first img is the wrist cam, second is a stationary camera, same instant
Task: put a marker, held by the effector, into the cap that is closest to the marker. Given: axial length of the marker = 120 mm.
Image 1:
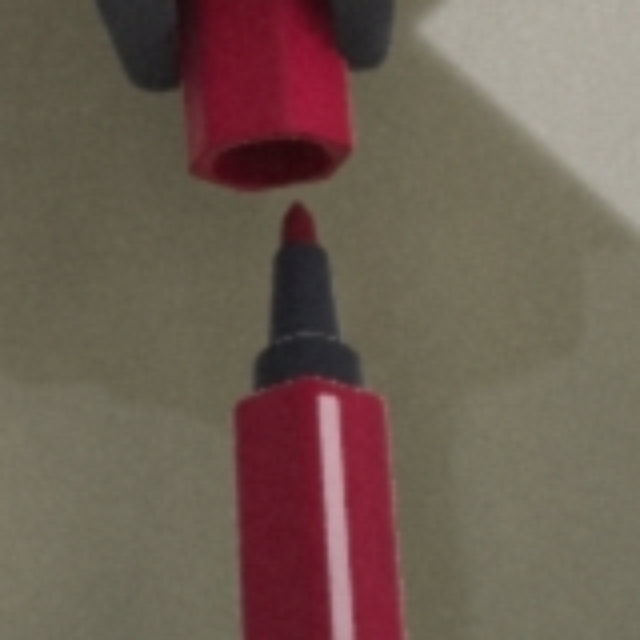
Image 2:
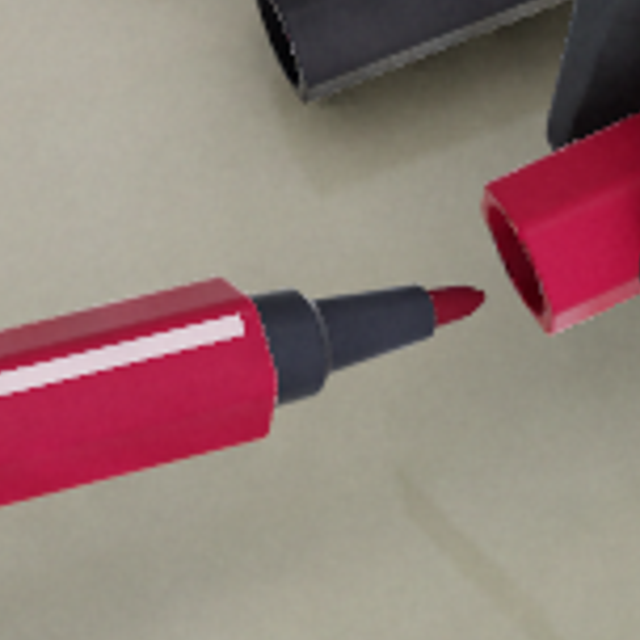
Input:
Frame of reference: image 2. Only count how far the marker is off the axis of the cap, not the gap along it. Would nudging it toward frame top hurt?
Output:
No

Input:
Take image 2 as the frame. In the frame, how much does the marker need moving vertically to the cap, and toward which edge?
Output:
1 mm, toward the top edge

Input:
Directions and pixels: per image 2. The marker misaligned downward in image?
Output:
Yes

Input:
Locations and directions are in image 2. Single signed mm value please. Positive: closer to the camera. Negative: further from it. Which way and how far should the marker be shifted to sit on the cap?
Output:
-1

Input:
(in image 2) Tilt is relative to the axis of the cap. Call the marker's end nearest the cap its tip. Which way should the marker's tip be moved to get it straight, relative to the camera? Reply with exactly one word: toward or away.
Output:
toward

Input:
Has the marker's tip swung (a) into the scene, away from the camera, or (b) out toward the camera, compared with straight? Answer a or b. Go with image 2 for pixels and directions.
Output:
a

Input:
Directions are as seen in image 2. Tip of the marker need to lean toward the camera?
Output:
Yes

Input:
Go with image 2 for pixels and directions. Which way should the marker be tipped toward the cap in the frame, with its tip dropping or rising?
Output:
rising
